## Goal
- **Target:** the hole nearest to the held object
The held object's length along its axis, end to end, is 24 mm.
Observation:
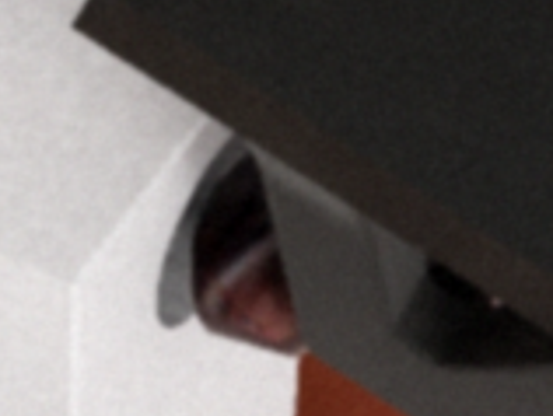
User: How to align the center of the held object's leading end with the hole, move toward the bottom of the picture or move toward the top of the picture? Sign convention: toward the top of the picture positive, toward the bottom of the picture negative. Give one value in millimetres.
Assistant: 0

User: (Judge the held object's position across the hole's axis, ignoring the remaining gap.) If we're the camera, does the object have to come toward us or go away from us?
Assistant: away from us

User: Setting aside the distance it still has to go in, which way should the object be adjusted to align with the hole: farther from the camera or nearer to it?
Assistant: Farther

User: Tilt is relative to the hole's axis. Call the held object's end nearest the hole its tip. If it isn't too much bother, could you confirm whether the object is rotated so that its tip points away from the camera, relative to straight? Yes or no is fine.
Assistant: Yes

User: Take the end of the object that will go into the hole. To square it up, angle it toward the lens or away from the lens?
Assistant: Toward the lens

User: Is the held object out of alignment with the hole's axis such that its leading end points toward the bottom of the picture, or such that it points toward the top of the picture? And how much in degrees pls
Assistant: down, 7.0 degrees

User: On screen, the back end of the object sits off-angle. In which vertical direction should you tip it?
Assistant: Down

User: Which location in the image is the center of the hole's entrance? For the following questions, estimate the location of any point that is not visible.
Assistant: (216, 221)

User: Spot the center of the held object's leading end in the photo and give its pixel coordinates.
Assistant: (227, 232)

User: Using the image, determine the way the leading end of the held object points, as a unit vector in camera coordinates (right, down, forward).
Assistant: [-0.88, -0.29, 0.37]

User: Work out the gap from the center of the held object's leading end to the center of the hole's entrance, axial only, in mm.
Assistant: 2 mm

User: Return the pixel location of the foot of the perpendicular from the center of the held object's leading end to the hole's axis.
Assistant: (235, 230)

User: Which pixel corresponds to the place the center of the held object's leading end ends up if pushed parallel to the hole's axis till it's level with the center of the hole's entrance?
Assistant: (208, 224)
